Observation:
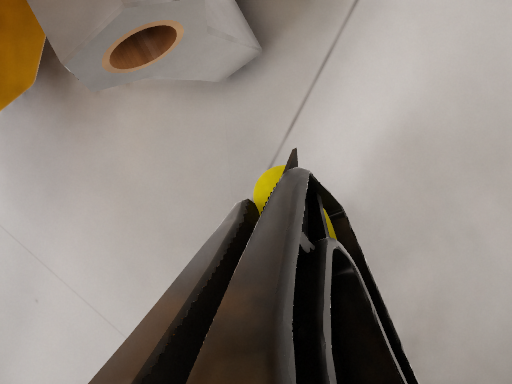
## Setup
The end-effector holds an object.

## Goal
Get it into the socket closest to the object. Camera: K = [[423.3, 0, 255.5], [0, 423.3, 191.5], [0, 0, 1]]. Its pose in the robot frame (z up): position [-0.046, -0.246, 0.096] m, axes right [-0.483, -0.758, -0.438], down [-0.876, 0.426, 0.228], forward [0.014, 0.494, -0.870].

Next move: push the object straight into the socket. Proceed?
No. Swing the object's rear end 6° right, pivoting on its leading end. Move the object 0.92 cm left and 0.11 cm closer to the camera. Then slide it straight in.
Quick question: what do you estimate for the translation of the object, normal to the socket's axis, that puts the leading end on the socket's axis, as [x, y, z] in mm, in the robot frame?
[0.0, 7.5, 5.5]
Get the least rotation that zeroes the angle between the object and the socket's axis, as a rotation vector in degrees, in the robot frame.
[0, -4, 5]
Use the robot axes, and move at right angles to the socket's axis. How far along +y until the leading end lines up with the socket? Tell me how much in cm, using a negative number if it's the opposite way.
+0.75
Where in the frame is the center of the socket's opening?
[144, 48]
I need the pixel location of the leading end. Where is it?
[272, 167]
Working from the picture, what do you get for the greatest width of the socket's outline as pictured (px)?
74
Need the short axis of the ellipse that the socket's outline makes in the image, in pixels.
32
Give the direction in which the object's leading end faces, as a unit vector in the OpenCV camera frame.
[-0.39, -0.92, 0.03]
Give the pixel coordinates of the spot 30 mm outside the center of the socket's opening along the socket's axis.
[230, 205]
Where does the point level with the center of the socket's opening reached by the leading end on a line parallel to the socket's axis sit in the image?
[193, 24]
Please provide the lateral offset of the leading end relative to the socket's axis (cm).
0.93
